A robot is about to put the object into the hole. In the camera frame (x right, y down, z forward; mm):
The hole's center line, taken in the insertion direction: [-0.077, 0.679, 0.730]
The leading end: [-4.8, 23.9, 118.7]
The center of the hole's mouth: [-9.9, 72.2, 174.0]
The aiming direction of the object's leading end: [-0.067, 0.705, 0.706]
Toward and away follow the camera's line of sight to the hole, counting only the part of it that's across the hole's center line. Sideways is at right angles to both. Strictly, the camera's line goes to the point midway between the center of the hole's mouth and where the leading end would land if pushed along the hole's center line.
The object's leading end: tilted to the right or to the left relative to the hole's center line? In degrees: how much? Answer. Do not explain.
Right, 1°
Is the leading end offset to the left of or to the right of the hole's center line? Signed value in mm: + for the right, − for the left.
-0.5
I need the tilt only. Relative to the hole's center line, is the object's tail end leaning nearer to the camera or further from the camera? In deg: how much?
Further, 2°
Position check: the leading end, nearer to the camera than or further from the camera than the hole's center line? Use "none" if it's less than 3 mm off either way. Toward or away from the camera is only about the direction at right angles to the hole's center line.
none
